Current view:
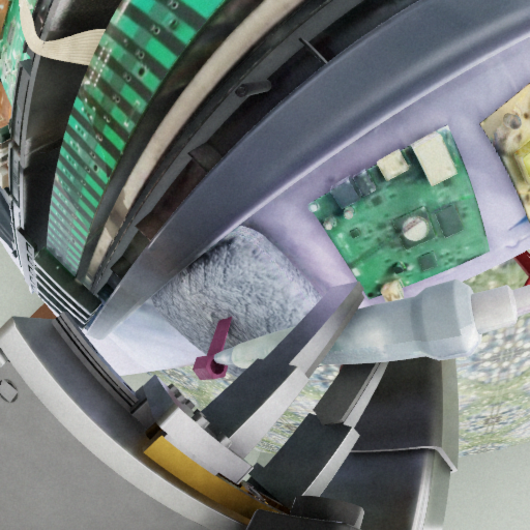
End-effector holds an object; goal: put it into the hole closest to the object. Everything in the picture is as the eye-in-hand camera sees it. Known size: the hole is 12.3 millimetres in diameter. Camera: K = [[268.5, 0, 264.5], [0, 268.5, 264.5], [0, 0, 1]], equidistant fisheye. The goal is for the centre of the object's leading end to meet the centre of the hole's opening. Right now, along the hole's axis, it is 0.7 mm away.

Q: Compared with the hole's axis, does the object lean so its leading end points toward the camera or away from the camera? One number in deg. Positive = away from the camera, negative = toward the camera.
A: 9
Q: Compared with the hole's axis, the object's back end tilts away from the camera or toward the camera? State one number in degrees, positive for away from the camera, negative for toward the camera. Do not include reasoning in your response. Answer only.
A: -9
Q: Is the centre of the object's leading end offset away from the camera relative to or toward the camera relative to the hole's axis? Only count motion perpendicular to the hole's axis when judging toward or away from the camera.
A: away
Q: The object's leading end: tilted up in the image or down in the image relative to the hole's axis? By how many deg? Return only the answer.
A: up, 3°
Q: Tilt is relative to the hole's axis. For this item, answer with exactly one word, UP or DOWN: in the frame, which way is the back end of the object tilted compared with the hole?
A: DOWN
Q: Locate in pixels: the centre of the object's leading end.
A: (218, 358)
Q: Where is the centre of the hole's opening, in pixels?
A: (217, 366)
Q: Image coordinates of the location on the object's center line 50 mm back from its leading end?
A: (256, 355)
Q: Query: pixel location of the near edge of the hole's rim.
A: (210, 367)
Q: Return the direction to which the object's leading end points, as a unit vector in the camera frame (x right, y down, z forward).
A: [-0.59, 0.32, 0.74]
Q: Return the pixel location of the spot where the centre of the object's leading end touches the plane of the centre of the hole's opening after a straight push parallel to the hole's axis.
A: (218, 358)
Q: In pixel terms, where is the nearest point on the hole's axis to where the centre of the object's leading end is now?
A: (218, 366)
